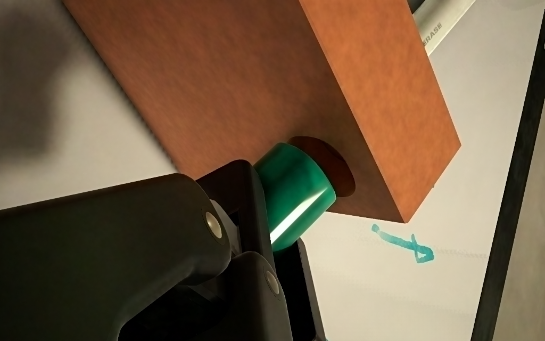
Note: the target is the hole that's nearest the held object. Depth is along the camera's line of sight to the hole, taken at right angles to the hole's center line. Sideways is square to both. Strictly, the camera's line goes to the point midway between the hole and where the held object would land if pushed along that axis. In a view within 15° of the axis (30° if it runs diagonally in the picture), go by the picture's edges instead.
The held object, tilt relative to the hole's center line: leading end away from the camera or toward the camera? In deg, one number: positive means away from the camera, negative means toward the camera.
-12.5

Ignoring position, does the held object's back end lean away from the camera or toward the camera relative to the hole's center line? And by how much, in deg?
away, 12.5 deg

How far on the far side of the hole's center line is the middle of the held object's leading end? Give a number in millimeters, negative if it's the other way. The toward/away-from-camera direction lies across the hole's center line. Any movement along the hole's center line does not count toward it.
-0.9

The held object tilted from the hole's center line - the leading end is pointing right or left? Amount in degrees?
right, 4.9 deg

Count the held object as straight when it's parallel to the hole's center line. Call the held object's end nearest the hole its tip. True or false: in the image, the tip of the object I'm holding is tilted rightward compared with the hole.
True
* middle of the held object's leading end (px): (306, 171)
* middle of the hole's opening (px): (319, 167)
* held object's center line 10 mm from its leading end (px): (276, 200)
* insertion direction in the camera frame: [0.59, -0.65, 0.48]
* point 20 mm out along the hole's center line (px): (270, 224)
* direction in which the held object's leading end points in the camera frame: [0.70, -0.66, 0.28]
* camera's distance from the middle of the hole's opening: 14.0 cm
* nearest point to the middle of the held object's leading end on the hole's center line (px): (310, 177)
